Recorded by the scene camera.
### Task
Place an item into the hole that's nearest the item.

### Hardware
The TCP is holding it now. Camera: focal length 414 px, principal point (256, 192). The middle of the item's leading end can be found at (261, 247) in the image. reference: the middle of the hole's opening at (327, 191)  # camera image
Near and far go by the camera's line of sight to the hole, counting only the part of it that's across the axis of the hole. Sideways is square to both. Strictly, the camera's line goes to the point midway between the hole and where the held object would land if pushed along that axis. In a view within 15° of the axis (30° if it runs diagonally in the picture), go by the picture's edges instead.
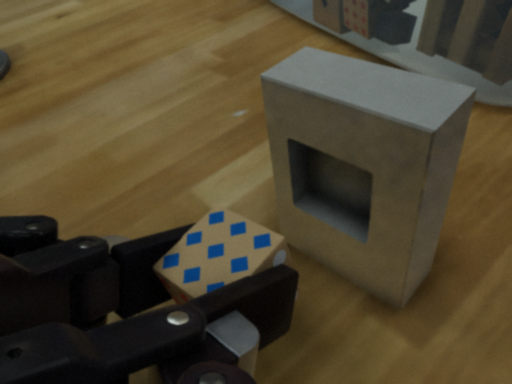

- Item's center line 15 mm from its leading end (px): (231, 279)
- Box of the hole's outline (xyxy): [286, 136, 373, 245]
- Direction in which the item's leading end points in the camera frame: [0.66, -0.62, 0.43]
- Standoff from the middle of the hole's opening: 0.0289 m
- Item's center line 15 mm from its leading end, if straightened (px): (230, 276)
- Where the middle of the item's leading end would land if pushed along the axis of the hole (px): (314, 199)

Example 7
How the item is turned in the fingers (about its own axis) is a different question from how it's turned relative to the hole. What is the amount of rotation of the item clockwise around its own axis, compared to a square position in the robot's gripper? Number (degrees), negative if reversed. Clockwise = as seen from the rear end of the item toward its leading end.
0.6

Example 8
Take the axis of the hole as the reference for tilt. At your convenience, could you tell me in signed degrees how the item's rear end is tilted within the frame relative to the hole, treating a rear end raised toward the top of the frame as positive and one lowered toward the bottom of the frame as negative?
-3.1°

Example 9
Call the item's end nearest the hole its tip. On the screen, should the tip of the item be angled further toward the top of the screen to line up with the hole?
No

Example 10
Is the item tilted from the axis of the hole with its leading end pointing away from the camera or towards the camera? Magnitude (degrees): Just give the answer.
Towards, 3.6°

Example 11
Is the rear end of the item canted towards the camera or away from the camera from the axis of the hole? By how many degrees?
Away, 3.6°

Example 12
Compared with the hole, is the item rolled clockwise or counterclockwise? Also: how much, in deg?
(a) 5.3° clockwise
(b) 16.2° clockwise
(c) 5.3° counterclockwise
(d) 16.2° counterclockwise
c

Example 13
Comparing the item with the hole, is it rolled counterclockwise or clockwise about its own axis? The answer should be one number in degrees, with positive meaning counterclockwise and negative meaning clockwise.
5.3

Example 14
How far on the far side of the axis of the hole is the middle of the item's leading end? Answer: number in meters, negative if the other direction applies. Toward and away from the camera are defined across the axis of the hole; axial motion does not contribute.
0.0090

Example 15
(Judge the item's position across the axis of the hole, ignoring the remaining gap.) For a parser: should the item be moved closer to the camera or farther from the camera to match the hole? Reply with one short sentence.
It should be moved closer to the camera.
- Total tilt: 4.7°
